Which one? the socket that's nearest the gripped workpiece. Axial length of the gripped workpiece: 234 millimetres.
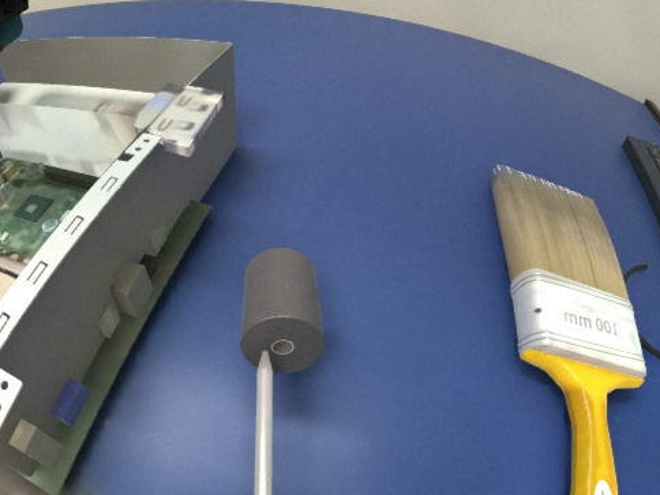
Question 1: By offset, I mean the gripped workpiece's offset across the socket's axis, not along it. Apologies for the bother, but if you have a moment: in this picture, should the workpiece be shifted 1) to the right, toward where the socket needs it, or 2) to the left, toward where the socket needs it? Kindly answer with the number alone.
1

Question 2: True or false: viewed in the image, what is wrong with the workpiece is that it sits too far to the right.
False

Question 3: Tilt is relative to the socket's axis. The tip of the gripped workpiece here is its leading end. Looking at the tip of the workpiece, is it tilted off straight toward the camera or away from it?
Toward

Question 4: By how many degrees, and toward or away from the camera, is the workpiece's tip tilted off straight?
5 degrees, toward the camera.
